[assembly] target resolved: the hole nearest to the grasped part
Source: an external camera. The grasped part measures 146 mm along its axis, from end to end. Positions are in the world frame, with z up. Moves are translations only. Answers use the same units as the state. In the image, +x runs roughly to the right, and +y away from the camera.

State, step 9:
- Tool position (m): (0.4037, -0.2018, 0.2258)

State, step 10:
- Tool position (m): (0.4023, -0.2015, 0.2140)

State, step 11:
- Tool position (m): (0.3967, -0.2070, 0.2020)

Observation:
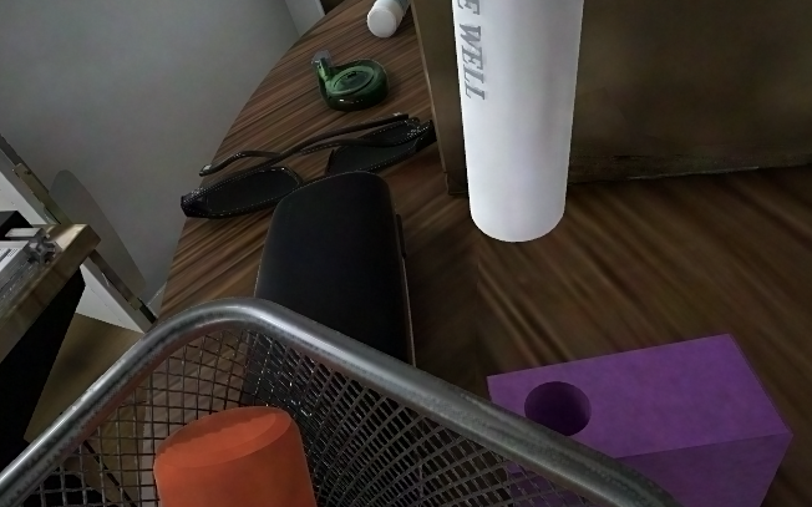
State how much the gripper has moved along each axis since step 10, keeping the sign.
(-0.0056, -0.0055, -0.0120)

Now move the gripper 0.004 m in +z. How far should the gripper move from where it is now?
(0.0000, 0.0000, 0.0040)

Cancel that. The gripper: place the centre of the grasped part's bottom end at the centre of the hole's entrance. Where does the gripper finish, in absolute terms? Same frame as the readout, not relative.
(0.4012, -0.2021, 0.1365)
